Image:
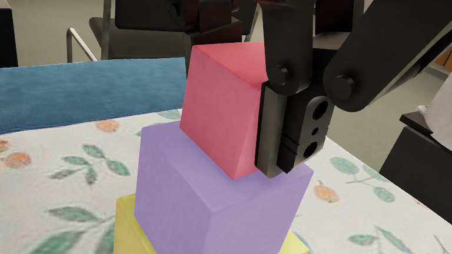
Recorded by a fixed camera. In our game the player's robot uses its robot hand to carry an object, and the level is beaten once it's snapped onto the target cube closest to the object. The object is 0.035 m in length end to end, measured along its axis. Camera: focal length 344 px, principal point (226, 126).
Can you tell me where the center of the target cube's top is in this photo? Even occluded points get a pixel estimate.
(227, 148)
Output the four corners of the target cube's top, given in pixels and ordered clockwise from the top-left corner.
(140, 126), (237, 108), (315, 171), (211, 212)
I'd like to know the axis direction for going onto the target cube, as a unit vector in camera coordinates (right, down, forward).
[-0.20, 0.84, 0.51]
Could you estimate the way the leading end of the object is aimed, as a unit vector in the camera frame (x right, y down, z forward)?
[-0.20, 0.83, 0.52]
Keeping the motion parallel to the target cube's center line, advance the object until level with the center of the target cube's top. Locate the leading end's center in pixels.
(237, 147)
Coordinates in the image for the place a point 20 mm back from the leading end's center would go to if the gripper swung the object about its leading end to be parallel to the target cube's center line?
(250, 97)
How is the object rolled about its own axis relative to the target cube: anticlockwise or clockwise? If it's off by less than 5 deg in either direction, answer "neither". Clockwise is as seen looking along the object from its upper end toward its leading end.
neither
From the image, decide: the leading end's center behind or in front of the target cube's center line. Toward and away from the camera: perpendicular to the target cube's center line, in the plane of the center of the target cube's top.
behind
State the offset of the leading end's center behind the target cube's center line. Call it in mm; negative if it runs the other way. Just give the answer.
3
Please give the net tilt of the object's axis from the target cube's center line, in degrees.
0.5
